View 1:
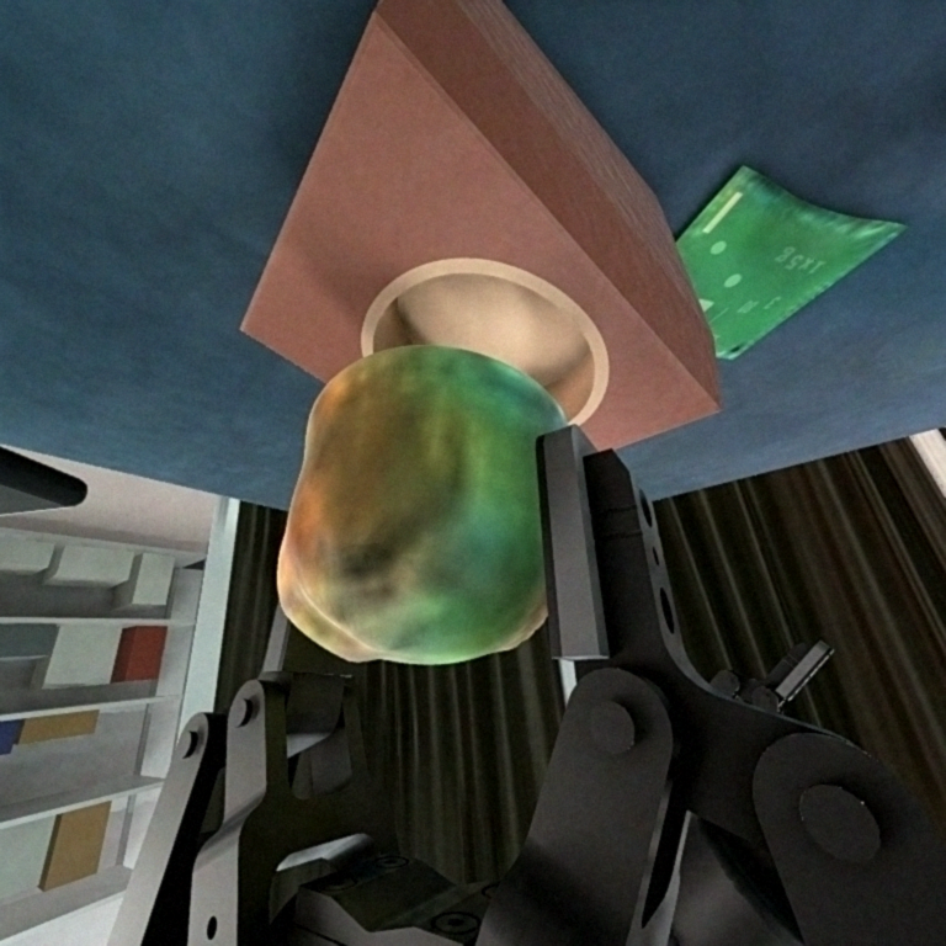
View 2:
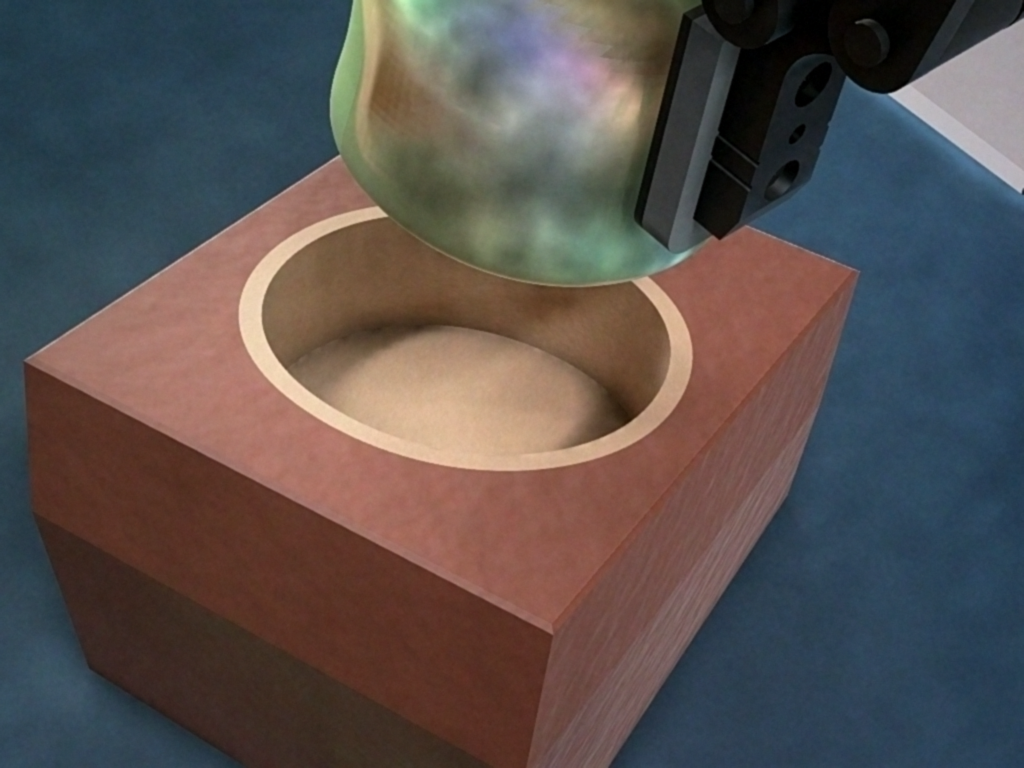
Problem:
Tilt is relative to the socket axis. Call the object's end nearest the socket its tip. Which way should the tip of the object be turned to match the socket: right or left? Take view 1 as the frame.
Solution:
Right
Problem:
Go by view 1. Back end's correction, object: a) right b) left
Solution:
b
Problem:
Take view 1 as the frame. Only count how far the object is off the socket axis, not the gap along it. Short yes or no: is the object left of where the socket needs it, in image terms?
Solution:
Yes
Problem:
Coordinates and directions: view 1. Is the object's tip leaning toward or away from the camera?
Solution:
It's leaning away from the camera.
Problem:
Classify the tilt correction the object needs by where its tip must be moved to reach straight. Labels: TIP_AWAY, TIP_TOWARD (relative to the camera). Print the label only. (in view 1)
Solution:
TIP_TOWARD
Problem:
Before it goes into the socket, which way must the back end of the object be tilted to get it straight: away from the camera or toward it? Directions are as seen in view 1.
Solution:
The back end must be tilted 4° away from the camera.
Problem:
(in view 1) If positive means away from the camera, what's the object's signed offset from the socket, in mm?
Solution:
-6.1 mm
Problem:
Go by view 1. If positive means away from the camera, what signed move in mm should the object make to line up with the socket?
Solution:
+6.1 mm
